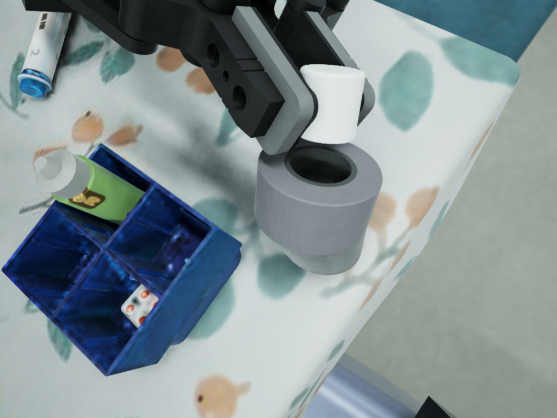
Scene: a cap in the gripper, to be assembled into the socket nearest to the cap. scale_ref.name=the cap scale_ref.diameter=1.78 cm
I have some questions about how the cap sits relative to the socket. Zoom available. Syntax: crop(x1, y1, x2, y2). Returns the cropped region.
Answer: crop(210, 20, 410, 220)
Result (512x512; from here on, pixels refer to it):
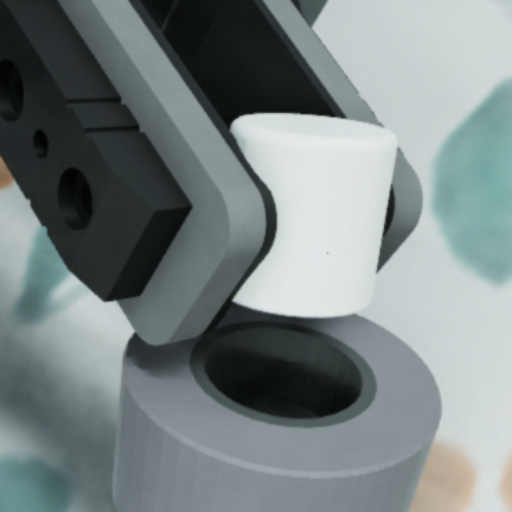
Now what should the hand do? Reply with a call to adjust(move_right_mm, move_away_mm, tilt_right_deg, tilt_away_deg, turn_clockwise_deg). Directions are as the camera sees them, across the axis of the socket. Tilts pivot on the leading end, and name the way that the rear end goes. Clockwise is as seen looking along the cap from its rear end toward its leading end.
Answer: adjust(0.8, 1.6, 4, -11, 0)
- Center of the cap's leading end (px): (292, 293)
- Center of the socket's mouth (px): (283, 370)
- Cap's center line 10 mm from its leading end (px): (304, 204)
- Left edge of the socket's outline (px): (204, 355)
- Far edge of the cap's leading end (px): (297, 272)
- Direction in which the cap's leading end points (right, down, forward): [-0.07, 0.88, 0.47]
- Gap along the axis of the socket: 11.4 mm
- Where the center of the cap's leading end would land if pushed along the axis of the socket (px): (275, 376)
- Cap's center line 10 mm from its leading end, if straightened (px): (309, 211)
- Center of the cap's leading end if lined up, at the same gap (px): (300, 288)
